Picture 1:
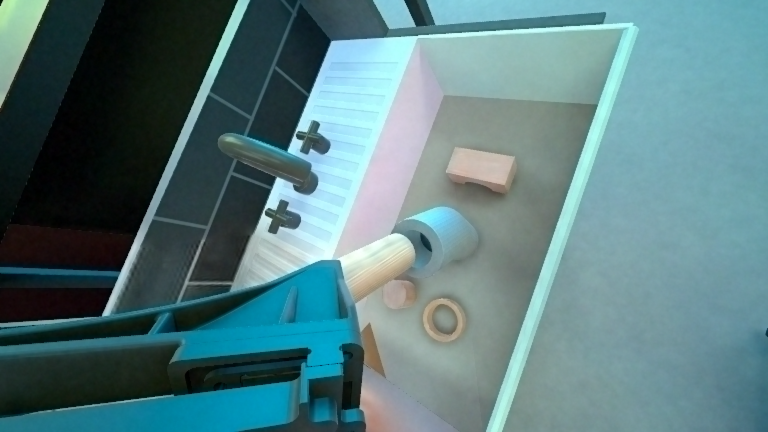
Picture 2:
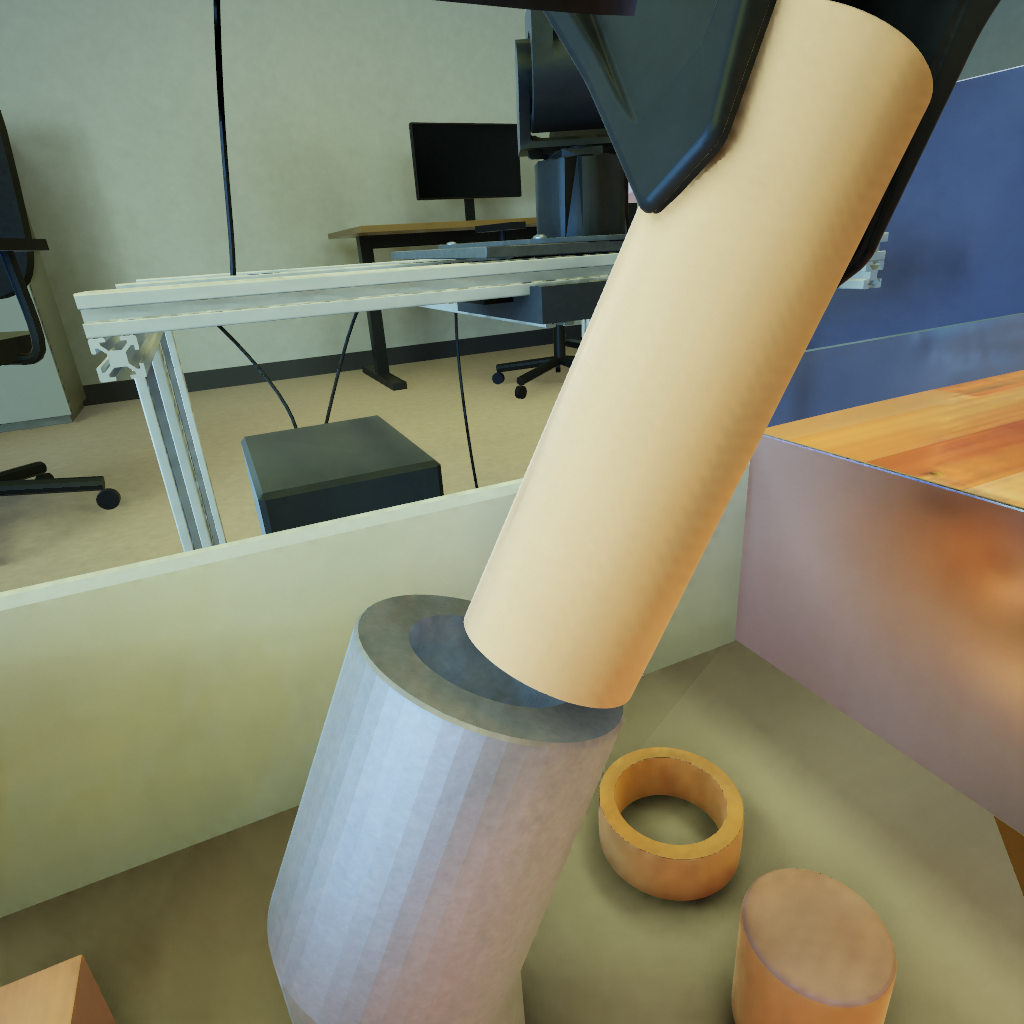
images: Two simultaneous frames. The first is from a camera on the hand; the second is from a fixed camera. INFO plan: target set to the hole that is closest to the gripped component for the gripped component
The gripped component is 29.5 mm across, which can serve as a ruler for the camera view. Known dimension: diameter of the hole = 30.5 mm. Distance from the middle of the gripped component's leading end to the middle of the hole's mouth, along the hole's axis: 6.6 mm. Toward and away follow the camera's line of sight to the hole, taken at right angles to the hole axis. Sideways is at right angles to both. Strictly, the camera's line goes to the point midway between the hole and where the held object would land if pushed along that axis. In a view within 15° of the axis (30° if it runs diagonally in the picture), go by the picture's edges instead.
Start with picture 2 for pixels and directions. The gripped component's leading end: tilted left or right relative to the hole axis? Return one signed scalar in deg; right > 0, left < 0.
-4

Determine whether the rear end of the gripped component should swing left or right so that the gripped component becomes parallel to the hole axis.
Left

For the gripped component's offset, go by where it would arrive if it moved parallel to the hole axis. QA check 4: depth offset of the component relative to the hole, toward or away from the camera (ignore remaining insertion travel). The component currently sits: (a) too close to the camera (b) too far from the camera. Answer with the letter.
a

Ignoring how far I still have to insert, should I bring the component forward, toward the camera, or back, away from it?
I should bring it back.

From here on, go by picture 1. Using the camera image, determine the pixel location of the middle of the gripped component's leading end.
[399, 251]

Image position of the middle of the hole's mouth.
[414, 249]

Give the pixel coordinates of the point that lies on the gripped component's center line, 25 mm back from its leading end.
[379, 262]

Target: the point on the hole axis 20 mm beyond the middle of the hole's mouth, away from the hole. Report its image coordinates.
[400, 256]

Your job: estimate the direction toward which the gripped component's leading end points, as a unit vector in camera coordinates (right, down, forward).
[0.61, -0.22, 0.76]

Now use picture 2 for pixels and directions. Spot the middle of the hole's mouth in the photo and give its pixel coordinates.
[493, 656]

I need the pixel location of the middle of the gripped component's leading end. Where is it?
[548, 651]

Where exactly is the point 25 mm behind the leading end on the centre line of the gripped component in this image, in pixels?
[611, 513]

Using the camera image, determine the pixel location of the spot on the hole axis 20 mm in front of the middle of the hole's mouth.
[530, 551]

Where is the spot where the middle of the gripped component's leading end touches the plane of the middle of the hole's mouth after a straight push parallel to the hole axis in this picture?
[534, 686]

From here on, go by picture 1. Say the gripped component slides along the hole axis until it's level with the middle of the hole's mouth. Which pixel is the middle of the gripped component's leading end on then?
[403, 249]

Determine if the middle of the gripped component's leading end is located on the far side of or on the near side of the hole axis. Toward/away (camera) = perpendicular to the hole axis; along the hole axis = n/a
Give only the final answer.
Far side
